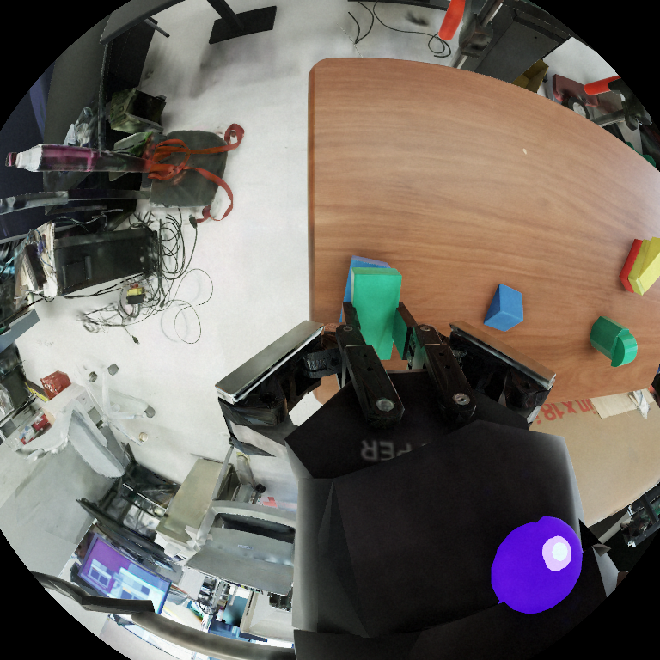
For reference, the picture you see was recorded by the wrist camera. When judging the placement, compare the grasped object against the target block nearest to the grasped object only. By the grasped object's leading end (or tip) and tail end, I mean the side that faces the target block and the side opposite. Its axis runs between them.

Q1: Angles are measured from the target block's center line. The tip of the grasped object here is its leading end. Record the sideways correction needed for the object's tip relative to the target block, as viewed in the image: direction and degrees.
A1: Right, 6°
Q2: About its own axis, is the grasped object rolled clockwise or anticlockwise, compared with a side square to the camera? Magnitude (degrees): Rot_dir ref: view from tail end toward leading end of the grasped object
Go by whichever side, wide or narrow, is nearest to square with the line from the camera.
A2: 22° clockwise
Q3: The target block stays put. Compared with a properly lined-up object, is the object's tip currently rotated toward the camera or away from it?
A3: The tip is rotated 9° toward the camera.
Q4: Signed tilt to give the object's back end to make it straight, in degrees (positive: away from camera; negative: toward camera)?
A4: -9°
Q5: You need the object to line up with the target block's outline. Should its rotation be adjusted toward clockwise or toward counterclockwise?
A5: It should be adjusted toward clockwise.
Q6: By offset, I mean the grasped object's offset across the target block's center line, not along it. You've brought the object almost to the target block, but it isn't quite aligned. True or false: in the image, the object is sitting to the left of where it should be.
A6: False
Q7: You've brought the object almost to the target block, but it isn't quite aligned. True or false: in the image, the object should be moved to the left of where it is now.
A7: True
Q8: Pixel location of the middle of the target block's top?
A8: [362, 302]
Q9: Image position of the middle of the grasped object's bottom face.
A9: [370, 310]
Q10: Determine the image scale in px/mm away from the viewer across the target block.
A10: 1.3
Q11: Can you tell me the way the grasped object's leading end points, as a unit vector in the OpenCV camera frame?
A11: [-0.03, -0.51, 0.86]
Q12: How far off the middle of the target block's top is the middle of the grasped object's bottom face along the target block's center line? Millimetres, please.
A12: Unclear at this size: probably 3 to 24 mm. A closer look would help.
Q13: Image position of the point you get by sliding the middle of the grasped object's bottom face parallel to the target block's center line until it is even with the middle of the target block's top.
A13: [369, 302]
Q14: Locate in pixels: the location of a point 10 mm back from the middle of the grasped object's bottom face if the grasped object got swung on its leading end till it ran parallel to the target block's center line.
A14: [371, 315]
